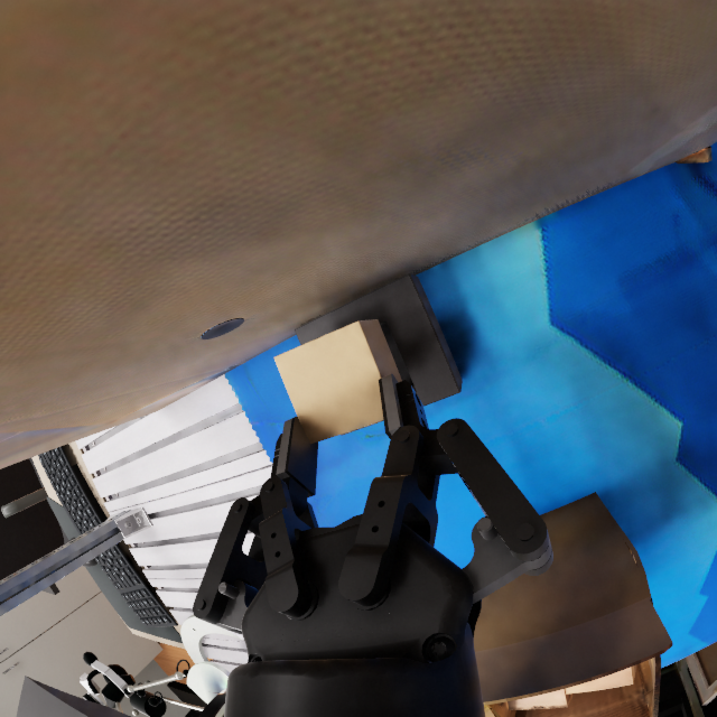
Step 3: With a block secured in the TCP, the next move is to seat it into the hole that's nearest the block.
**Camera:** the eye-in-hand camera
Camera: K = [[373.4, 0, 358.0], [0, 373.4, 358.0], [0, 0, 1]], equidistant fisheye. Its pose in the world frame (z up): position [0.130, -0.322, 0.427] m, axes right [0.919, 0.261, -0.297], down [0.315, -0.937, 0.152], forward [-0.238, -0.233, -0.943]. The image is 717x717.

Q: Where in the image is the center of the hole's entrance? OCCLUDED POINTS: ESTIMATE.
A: [367, 370]

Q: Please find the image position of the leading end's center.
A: [356, 371]

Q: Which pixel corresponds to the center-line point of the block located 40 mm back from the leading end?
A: [337, 382]

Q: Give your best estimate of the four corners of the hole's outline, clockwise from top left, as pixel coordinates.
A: [320, 350], [386, 320], [416, 392], [350, 417]

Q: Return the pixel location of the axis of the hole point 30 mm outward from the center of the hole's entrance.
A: [353, 380]

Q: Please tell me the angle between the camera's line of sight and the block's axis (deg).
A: 16 degrees

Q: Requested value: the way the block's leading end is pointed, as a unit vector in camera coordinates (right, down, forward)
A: [0.23, -0.12, 0.97]

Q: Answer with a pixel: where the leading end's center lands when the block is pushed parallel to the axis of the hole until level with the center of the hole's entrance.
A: [365, 365]

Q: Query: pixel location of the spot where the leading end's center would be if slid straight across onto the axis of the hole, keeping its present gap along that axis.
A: [359, 376]

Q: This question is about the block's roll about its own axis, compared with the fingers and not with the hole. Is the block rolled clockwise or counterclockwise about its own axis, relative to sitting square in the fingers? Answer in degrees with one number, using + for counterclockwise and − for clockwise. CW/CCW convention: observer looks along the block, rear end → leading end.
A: -4

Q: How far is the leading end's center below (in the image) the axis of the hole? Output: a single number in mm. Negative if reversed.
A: -3

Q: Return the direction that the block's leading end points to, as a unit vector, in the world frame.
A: [-0.05, -0.05, -1.00]

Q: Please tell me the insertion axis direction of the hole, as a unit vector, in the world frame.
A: [0.00, 0.00, -1.00]

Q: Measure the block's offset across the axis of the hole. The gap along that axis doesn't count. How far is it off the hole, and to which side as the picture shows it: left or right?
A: 2 mm to the left

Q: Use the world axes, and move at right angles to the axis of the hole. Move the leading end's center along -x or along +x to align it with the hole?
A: +x

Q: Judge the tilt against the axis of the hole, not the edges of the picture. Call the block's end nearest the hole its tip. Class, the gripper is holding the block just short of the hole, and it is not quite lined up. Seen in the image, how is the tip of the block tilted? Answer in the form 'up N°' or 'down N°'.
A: down 2°

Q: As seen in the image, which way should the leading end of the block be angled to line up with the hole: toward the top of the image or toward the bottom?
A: top

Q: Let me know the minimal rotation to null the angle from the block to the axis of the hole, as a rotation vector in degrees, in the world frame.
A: [3, -3, 0]

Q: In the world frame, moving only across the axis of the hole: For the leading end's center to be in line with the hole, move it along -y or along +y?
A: -y
